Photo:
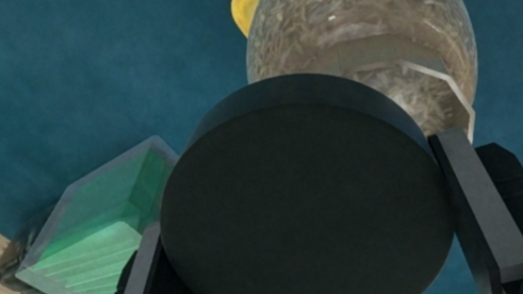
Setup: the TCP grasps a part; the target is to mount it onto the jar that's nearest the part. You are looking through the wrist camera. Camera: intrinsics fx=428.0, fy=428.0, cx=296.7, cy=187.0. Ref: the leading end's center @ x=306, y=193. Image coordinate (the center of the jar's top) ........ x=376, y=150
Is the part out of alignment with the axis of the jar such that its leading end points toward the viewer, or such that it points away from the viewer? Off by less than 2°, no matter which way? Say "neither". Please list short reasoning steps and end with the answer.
If it were straight, the part would be seen about 43° from end-on
It's seen about 35° from end-on
Its back end leans 43 - 35 = 8° toward the viewer, so its leading end points away from the viewer
So: Away
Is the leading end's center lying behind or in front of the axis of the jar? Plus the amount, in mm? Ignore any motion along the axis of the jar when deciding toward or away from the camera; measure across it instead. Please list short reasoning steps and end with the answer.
Leading end at x=306, y=193, jar at x=376, y=150
Gap along the axis ≈ 21.8 mm
Pushed straight on, it lands at x=304, y=141
Its miss has a component of 18.9 px toward the viewer
Scale that way ≈ 2.73 px/mm
Offset = 18.9 / 2.73 = 6.9 mm
So: In front, 6.9 mm
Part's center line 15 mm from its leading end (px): x=305, y=231
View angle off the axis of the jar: 39°
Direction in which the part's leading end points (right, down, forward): [0.03, -0.56, 0.83]
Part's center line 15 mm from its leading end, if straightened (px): x=308, y=238
